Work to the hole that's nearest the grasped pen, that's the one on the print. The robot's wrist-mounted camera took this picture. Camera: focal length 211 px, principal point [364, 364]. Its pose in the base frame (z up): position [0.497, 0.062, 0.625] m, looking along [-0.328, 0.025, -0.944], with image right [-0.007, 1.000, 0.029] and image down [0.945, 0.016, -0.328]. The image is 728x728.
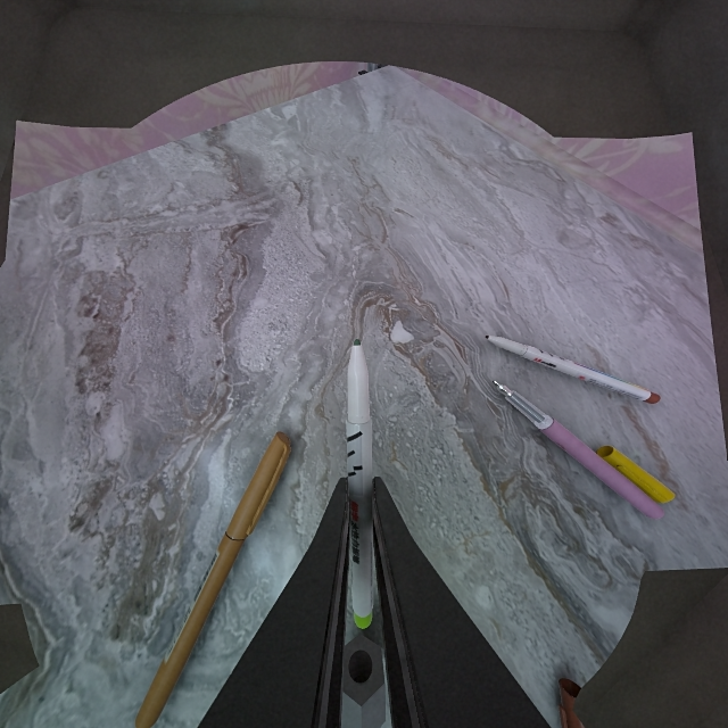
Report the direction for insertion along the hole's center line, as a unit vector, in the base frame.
[0.96, 0.03, -0.28]

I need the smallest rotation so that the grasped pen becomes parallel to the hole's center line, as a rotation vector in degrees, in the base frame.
[0, -12, -1]

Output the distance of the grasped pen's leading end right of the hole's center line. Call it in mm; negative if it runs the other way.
1.5

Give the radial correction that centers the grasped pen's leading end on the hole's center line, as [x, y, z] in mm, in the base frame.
[0.8, -1.5, 2.6]

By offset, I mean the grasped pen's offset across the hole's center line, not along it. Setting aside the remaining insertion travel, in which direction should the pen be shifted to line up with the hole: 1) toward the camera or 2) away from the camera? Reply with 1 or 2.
1

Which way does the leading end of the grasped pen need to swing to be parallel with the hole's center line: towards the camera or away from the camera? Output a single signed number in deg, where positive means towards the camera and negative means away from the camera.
12

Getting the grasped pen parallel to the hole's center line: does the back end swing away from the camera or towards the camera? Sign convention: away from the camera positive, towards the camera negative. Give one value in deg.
12

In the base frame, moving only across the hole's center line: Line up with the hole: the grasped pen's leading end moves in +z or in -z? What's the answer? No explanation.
+z
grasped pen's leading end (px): [363, 616]
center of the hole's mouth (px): [360, 665]
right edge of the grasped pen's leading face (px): [372, 616]
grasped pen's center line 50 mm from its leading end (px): [361, 526]
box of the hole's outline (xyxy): [348, 649, 372, 683]
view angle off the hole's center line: 38°
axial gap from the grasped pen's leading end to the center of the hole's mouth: 18.3 mm
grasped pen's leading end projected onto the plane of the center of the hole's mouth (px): [363, 657]
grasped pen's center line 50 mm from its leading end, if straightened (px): [361, 508]
